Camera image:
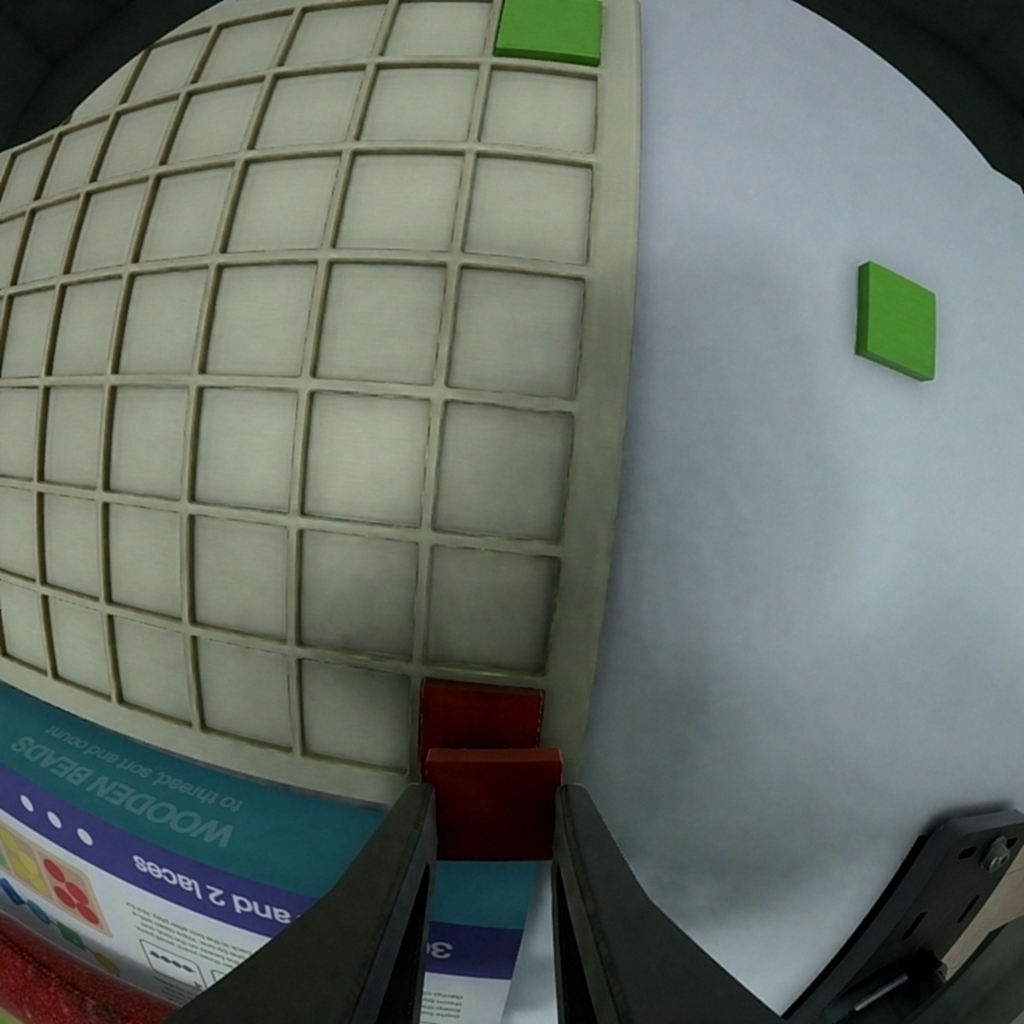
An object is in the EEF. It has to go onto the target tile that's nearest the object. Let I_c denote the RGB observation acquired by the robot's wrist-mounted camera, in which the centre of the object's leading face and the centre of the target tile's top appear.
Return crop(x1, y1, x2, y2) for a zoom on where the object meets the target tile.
crop(360, 630, 660, 930)
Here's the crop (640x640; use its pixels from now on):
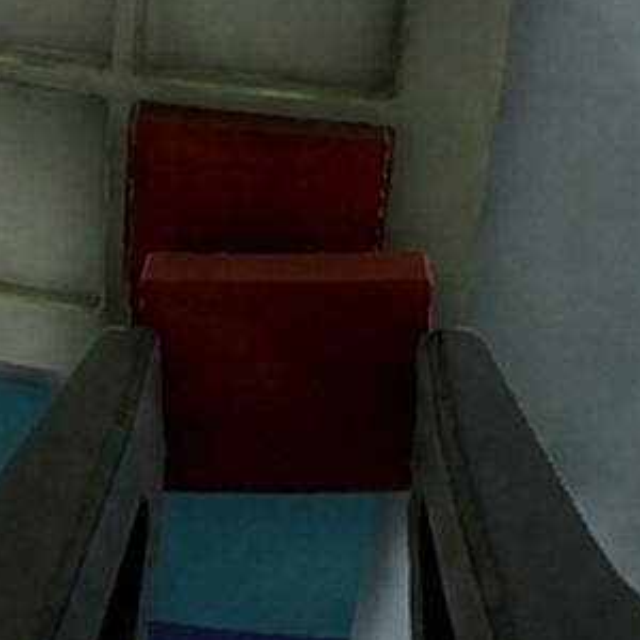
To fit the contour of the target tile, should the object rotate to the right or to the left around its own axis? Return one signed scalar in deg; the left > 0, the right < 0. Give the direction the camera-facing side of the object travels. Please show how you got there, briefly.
Across its leading end, its midline runs from (155,361) to (422,360)
Matched to the target tile, that would run from (155,352) to (421,369)
So it's rolled about 5° to the left
Final answer: -5
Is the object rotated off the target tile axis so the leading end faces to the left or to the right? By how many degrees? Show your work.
Leading end at (288,363)
10 mm back along its center line: (287,426)
If it were straight, that would be at (286,429)
The difference has a component of 0.3 px to the right
At about 11.65 px/mm, that's 0.3 / 11.65 = 0.0 mm
Its tail end leans asin(0.0 / 10) = 0° that way
Final answer: 0°
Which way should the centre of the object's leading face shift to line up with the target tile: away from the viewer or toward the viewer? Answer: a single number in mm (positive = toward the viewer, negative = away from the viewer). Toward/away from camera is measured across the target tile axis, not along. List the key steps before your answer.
Leading end at (288,363), target tile at (253,241)
Gap along the axis ≈ 11.8 mm
Pushed straight on, it lands at (290,298)
Its miss has a component of 54.1 px away from the viewer
Scale that way ≈ 8.04 px/mm
Offset = 54.1 / 8.04 = 6.7 mm
Final answer: 6.7
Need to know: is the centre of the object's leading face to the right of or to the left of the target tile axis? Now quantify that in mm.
Right, 4.2 mm
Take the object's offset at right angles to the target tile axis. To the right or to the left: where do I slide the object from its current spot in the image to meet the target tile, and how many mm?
To the left, 4.2 mm
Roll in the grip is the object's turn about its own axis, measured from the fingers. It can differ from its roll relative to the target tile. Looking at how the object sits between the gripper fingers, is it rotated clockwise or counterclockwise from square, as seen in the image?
Counterclockwise
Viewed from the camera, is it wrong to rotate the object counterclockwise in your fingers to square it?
Yes
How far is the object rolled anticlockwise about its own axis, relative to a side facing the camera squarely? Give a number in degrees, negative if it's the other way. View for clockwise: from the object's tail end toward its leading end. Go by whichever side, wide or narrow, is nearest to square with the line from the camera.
2
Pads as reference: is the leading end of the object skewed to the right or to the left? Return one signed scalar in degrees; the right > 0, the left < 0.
0
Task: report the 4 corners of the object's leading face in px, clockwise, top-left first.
(146,250), (425,249), (418,458), (164,459)
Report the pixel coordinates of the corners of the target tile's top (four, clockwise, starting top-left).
(131,119), (391,139), (366,347), (127,328)
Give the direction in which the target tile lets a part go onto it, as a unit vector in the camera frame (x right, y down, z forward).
[-0.01, -0.09, 1.00]
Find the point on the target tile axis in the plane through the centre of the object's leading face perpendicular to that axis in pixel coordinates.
(247,304)
